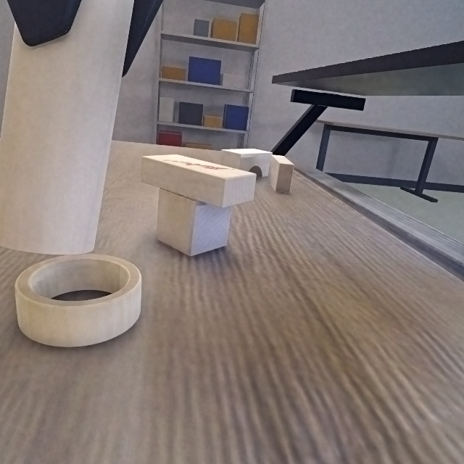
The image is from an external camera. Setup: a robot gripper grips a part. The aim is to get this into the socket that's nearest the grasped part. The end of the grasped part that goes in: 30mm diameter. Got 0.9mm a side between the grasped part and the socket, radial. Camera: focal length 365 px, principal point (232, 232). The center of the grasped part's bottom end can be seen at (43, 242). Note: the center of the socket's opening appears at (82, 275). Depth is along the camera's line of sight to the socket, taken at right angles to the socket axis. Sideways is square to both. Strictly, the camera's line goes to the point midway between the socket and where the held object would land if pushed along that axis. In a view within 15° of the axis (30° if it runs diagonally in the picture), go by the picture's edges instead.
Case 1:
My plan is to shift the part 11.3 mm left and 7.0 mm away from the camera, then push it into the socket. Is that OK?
No. That move goes the wrong way. Tilt the part's rear end 10° left and 10° toward the camera, pivoting on its bottom. Shift the part 11.3 mm right and 7.0 mm away from the camera. Then push it straight in.
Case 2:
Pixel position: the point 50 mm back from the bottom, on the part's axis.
(67, 82)
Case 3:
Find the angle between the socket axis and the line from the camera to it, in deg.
63°
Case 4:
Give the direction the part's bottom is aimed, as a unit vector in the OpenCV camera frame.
[-0.20, 0.97, 0.11]
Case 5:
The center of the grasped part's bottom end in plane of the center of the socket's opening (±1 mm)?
no
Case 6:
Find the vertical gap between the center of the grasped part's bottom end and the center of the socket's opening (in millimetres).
16.5 mm
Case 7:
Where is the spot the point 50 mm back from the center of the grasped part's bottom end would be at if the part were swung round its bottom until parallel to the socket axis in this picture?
(33, 72)
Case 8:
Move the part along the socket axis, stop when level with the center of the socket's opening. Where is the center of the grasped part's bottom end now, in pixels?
(46, 288)
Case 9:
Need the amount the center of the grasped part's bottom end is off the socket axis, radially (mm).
13.2 mm
